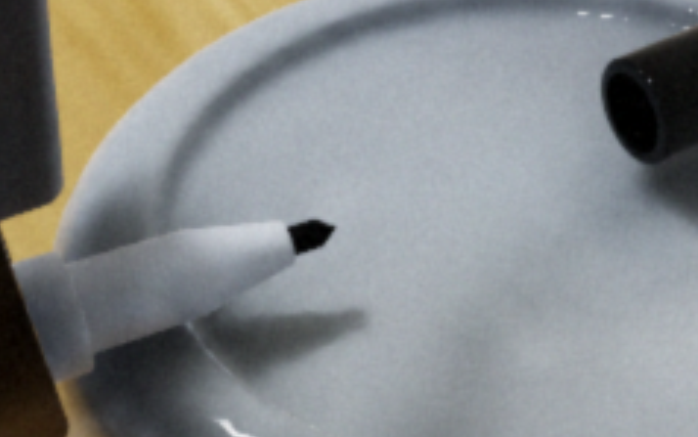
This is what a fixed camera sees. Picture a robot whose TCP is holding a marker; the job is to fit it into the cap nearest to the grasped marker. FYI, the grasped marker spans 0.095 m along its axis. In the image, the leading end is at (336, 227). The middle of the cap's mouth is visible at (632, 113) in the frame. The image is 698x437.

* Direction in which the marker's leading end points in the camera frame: [0.87, -0.26, 0.41]

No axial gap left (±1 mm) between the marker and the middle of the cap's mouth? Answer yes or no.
No
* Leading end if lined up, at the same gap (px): (350, 232)
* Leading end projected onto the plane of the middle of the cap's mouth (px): (617, 108)

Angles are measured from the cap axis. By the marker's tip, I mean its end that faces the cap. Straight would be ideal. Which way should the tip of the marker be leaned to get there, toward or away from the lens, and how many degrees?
Away from the lens, 10.5°

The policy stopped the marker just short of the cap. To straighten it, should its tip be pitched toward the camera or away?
Its tip should be pitched away from the camera.

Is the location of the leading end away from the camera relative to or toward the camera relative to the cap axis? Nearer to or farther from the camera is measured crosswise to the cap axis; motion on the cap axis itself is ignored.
Away

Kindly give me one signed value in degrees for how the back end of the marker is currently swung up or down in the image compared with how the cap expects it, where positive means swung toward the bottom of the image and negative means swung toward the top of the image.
-5.1°

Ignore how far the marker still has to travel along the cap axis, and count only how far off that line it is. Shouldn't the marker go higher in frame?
No

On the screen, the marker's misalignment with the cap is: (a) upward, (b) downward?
(a) upward
